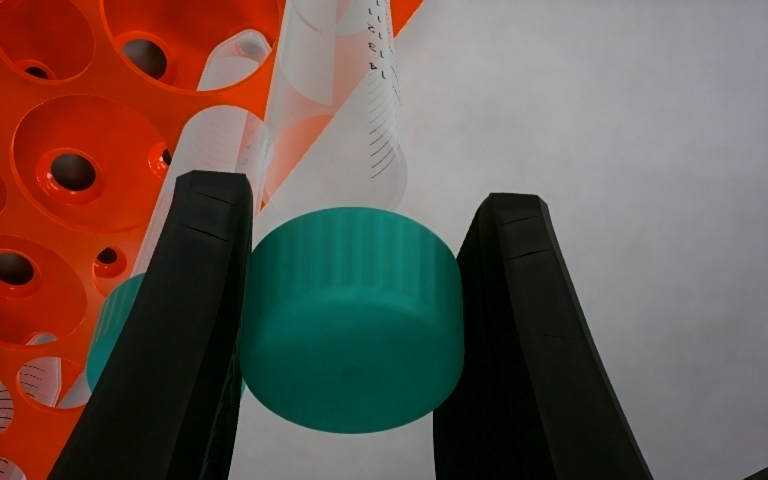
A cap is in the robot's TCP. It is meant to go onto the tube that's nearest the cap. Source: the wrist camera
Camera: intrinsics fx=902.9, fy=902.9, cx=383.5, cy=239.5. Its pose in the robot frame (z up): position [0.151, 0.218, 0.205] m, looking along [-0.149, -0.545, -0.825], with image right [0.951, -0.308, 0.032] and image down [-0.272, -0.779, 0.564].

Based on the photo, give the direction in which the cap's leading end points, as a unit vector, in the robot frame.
[0.06, 0.14, -0.99]
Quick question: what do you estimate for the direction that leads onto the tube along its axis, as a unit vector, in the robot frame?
[0.00, 0.00, -1.00]
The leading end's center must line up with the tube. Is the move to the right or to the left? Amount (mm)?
left, 2 mm
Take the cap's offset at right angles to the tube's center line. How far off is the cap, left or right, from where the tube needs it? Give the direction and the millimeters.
2 mm right
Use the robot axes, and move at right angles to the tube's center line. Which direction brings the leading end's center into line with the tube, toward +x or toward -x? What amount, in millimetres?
-x, 1 mm
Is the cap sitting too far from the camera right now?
Yes
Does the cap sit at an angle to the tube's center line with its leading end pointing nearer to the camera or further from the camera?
nearer
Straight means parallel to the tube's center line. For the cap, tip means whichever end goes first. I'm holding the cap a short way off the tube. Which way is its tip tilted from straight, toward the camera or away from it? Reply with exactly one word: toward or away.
toward
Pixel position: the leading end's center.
(352, 287)
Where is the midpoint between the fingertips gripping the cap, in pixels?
(356, 227)
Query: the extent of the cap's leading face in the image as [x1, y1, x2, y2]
[243, 205, 461, 356]
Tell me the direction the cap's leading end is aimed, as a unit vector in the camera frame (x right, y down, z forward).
[-0.02, -0.68, 0.73]
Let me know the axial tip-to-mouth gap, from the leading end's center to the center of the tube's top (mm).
16 mm
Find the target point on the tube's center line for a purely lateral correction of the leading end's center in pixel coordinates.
(329, 262)
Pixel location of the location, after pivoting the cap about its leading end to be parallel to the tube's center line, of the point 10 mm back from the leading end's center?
(353, 355)
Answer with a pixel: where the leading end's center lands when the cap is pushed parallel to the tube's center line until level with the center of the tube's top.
(352, 198)
